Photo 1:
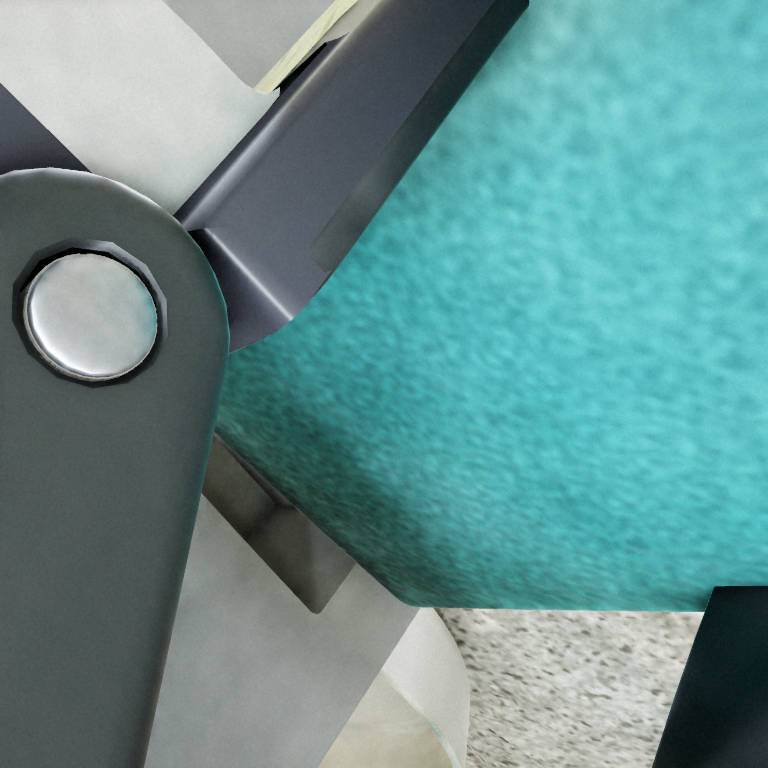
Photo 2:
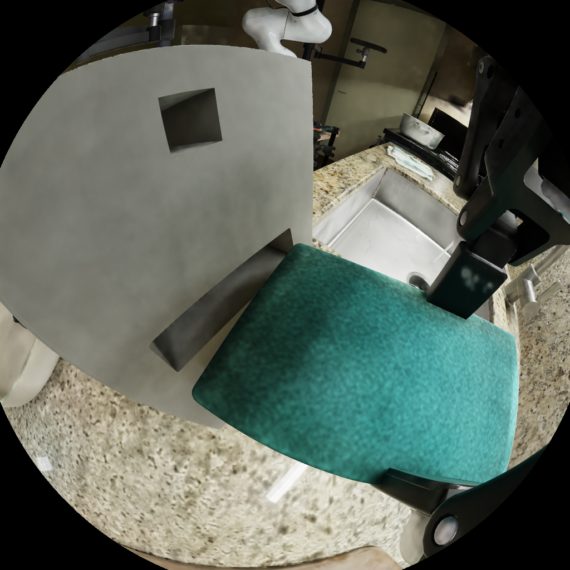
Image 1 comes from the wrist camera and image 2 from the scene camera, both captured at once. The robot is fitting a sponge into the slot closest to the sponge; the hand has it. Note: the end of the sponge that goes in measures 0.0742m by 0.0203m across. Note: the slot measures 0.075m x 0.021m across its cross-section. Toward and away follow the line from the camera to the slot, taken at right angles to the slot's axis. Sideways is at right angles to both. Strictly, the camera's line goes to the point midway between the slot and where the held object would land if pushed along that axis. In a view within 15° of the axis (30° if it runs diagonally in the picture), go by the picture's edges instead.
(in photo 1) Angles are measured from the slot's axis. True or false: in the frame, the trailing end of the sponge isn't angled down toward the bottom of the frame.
True
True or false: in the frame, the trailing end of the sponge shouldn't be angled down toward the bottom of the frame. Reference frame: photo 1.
False
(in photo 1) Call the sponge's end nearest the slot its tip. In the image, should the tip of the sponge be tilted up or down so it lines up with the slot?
up
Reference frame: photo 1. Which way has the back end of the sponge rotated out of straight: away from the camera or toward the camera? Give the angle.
Toward the camera, 4°
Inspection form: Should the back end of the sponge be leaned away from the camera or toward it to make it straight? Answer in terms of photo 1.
The back end should be leaned 4° away from the camera.
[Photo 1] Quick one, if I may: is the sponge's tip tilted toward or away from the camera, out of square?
Away
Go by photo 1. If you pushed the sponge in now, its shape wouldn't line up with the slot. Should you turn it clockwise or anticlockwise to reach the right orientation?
Turn it clockwise.
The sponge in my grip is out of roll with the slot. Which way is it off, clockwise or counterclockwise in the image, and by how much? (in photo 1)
Counterclockwise, by 3°.
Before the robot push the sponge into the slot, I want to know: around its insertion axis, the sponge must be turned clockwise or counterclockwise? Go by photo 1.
Clockwise
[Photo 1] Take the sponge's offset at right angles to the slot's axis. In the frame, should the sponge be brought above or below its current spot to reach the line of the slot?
Below
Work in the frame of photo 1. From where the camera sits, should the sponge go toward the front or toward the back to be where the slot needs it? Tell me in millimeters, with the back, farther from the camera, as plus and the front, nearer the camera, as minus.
-5 mm
